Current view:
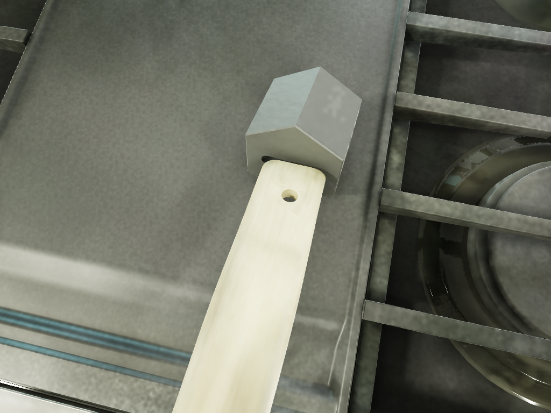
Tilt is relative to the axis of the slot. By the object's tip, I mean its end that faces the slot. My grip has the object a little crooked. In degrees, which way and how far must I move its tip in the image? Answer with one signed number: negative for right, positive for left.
-3°

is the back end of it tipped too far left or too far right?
right

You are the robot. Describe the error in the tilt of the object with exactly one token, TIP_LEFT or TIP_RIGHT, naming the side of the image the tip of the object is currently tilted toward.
TIP_LEFT

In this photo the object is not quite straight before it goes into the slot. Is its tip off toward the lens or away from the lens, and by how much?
Away from the lens, 6°

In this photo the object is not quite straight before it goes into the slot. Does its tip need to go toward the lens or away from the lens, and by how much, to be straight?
Toward the lens, 6°

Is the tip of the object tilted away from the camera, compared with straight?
Yes

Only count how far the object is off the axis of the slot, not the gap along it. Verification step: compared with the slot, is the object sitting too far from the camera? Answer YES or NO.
NO

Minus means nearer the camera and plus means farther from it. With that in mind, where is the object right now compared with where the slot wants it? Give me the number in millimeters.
-4.1 mm

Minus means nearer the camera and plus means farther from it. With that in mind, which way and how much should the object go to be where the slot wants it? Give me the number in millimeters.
+4.1 mm

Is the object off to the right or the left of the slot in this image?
The right
